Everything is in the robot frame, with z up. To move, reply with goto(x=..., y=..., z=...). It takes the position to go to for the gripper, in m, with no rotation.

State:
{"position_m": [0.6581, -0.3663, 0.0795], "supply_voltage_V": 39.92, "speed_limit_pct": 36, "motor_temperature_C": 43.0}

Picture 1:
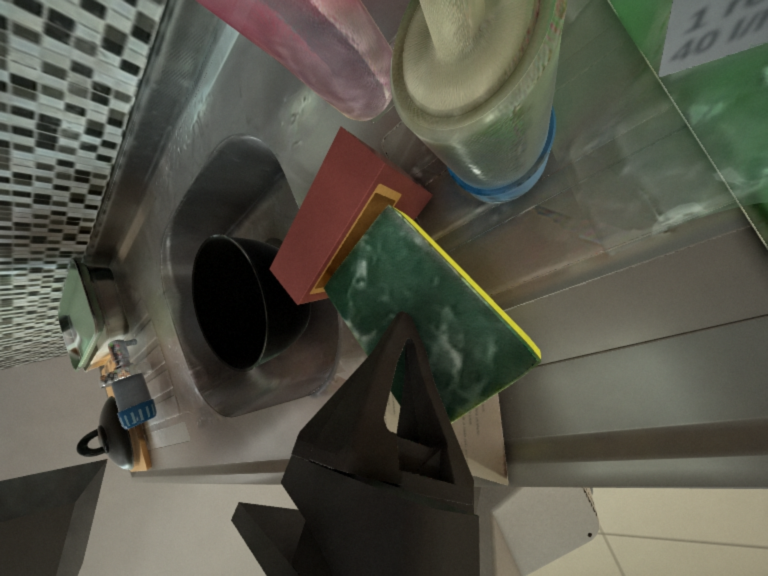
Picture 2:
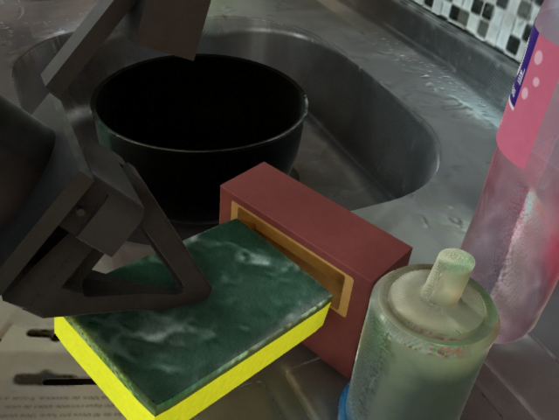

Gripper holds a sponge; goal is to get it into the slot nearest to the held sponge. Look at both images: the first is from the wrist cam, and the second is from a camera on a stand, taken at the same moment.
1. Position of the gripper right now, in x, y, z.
[0.6581, -0.3663, 0.0795]
